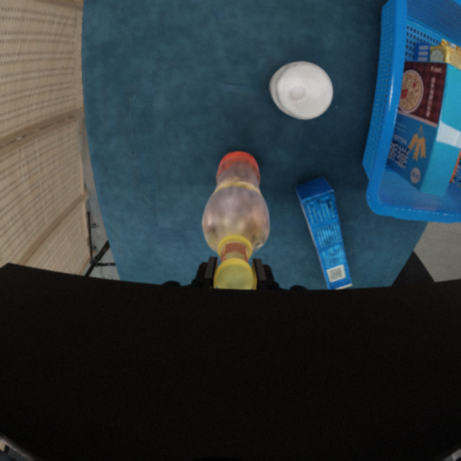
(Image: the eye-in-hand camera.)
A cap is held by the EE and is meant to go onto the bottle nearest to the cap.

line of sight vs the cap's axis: 26°
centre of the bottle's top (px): [234, 260]
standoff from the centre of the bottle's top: 0.0108 m
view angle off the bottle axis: 43°
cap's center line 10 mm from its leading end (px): [234, 279]
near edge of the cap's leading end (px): [234, 257]
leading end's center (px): [234, 273]
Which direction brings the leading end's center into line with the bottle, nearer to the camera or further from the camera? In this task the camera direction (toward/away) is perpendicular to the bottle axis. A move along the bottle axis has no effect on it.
nearer
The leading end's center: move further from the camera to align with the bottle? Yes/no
no
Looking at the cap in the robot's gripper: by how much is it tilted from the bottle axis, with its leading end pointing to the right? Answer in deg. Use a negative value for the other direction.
-2
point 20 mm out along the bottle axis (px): [233, 278]
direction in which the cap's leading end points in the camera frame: [0.00, -0.26, 0.96]
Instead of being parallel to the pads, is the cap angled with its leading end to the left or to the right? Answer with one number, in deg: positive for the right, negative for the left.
-1
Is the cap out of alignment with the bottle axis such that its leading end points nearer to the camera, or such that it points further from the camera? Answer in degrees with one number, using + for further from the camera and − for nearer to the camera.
20
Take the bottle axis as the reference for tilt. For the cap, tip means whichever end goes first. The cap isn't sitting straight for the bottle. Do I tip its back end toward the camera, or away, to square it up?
Away
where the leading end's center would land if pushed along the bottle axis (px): [234, 264]
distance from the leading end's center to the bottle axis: 0.0049 m
